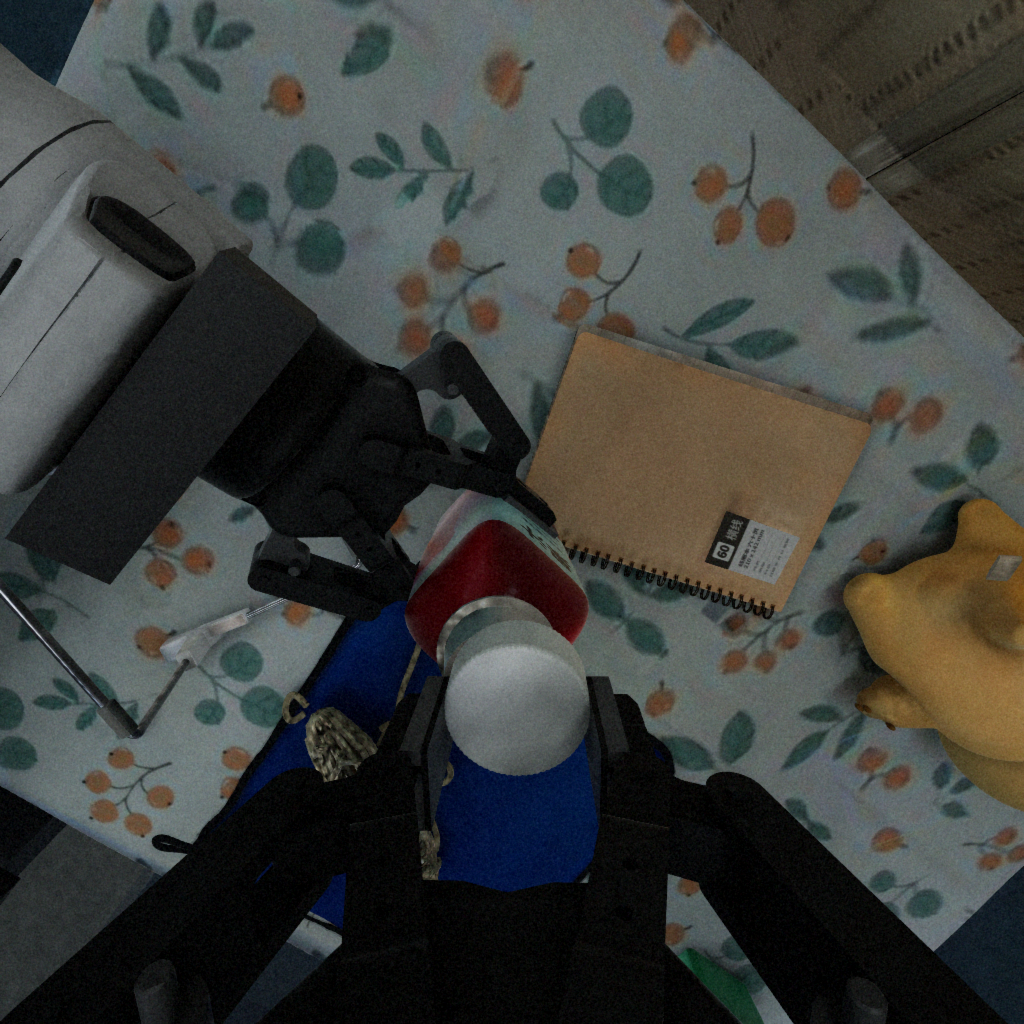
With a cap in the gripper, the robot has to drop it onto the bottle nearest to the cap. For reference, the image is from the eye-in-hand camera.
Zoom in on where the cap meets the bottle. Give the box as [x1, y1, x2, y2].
[360, 530, 660, 830]
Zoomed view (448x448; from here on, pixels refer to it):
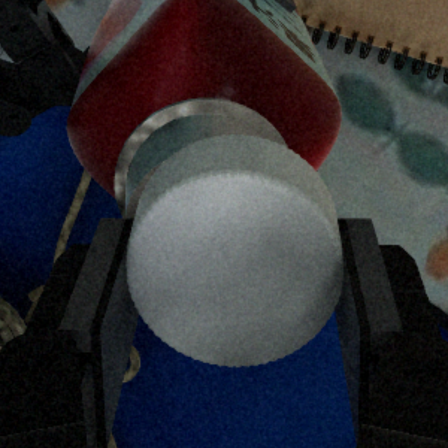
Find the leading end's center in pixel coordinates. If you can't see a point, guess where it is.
[236, 227]
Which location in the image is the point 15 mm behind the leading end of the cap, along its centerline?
[234, 269]
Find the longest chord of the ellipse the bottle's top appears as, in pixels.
162 px
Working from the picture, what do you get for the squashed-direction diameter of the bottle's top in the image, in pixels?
144 px
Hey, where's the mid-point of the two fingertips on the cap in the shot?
[235, 275]
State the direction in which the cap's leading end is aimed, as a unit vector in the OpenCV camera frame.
[0.03, -0.21, 0.98]
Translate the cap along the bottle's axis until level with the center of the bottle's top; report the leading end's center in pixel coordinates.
[235, 222]
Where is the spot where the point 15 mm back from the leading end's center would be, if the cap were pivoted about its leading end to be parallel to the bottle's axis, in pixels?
[239, 271]
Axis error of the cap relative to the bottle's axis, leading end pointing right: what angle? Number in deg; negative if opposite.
3.4
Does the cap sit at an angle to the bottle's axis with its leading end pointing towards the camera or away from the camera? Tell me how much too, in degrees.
Away, 1.5°
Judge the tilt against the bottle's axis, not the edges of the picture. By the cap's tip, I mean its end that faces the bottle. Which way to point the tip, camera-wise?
Toward the camera.
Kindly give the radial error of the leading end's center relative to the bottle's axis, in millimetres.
6.1 mm
